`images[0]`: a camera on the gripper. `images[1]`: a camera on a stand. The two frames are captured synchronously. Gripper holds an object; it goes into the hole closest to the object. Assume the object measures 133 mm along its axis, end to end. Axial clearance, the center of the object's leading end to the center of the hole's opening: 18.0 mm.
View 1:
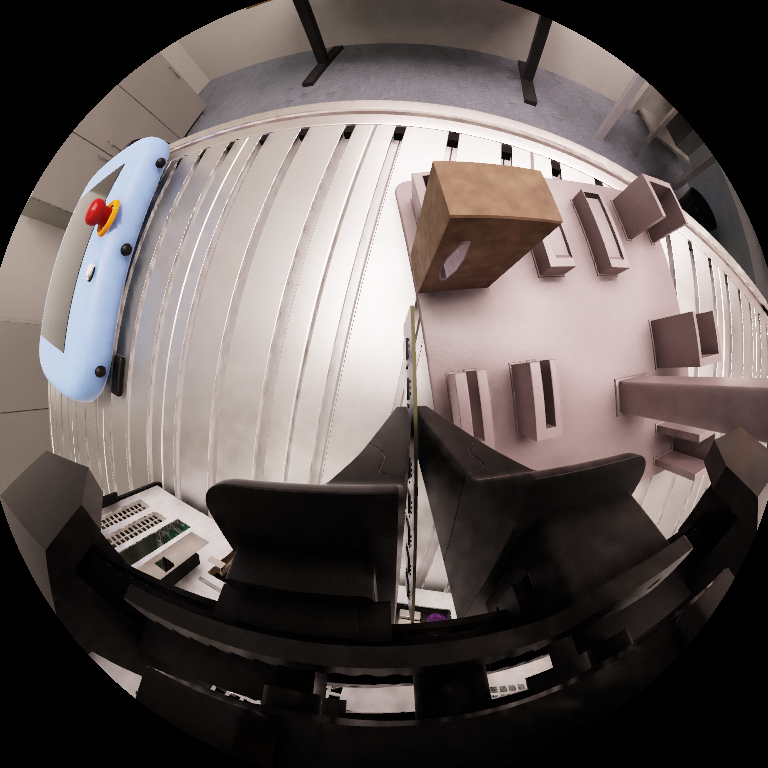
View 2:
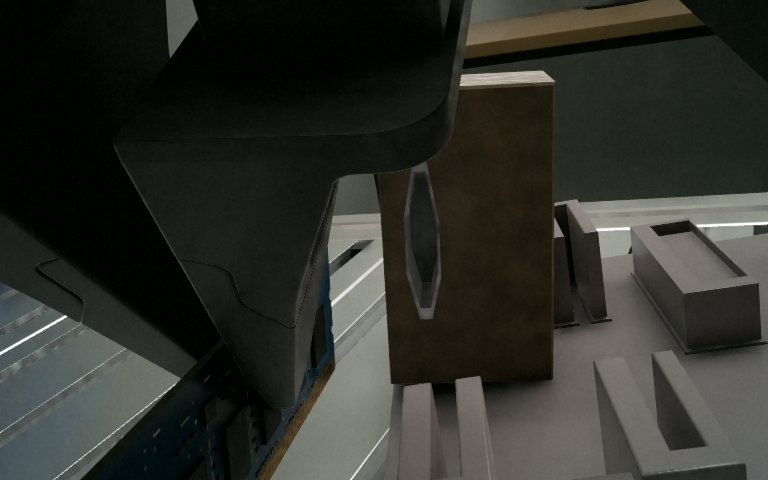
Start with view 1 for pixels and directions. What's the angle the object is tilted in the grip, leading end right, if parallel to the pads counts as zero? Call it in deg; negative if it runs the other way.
0
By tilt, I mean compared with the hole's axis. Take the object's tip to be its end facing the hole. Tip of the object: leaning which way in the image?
Right
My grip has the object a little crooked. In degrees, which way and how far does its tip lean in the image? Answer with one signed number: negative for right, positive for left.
-6°
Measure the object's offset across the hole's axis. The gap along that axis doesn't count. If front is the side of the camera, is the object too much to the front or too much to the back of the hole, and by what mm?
Too much to the back, 3 mm.
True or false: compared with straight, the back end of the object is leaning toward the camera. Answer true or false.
true
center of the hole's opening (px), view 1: (452, 263)
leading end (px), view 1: (407, 316)
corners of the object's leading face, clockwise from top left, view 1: (410, 305), (413, 305), (406, 325), (403, 325)
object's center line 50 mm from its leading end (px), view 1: (411, 443)
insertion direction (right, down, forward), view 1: [-0.14, -0.99, -0.01]
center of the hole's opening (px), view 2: (422, 241)
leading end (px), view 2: (328, 304)
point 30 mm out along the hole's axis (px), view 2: (419, 288)
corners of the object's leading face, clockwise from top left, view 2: (321, 237), (327, 237), (335, 368), (330, 368)
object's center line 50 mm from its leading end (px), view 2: (249, 411)
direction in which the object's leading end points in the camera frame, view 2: [0.19, -0.26, 0.95]
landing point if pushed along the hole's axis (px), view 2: (338, 275)
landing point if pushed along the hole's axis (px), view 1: (400, 275)
